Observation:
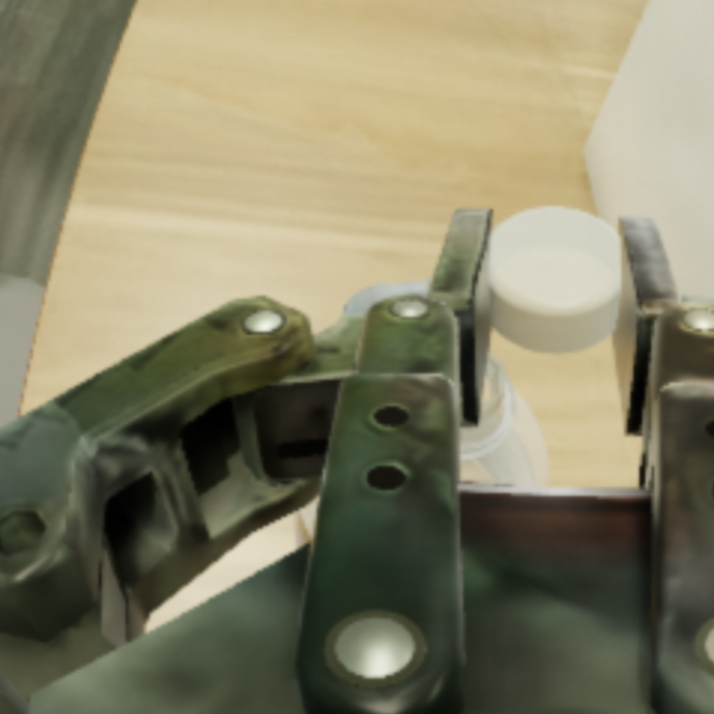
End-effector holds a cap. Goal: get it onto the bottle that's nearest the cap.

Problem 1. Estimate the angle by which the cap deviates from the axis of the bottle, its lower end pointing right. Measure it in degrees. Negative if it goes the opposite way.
15
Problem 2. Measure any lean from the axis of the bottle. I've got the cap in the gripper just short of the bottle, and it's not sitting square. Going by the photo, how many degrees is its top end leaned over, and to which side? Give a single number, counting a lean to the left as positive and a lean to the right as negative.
15°
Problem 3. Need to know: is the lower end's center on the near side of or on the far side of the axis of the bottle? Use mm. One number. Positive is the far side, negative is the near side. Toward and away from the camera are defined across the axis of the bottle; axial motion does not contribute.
-0.5
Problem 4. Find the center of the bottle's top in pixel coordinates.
(462, 373)
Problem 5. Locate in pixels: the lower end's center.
(553, 297)
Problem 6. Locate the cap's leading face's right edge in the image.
(622, 315)
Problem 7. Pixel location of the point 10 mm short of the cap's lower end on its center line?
(555, 258)
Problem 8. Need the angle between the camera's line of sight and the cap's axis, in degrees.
41
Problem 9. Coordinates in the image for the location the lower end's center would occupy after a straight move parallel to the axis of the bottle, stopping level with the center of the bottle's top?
(505, 394)
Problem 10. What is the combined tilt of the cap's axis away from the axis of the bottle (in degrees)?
15
